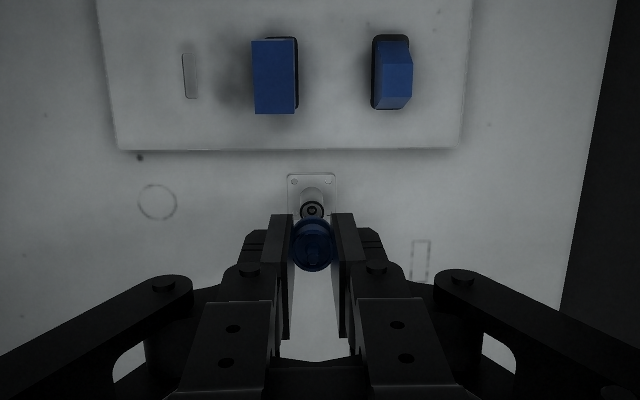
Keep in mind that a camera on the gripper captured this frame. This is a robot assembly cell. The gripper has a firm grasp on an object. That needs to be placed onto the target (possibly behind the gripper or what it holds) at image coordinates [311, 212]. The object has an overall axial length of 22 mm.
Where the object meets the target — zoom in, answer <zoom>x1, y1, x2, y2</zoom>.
<zoom>260, 190, 370, 300</zoom>
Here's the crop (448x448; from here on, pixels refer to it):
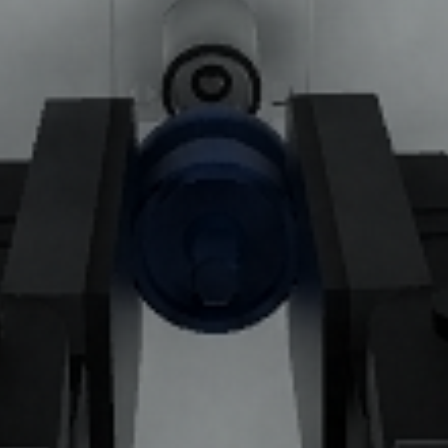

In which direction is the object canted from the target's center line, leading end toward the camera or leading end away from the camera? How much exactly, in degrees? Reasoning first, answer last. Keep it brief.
Leading end at [213, 191]
20 mm back along its center line: [214, 271]
If it were straight, that would be at [216, 307]
The difference has a component of 35.1 px toward the camera
At about 12.66 px/mm, that's 35.1 / 12.66 = 2.8 mm
Its tail end leans asin(2.8 / 20) = 8° that way, so its leading end points away from the camera
Answer: Away, 8 degrees

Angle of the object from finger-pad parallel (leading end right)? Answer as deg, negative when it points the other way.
0

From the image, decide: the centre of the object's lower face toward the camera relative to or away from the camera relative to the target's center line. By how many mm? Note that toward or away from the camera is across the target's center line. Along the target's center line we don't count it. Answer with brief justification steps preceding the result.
Leading end at [213, 191], target at [211, 93]
Gap along the axis ≈ 7.9 mm
Pushed straight on, it lands at [212, 152]
Its miss has a component of 59.2 px away from the camera
Scale that way ≈ 11.08 px/mm
Offset = 59.2 / 11.08 = 5.3 mm
Answer: Away, 5.3 mm
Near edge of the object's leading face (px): [210, 104]
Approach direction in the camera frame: [-0.02, -0.34, 0.94]
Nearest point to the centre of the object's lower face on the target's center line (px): [212, 130]
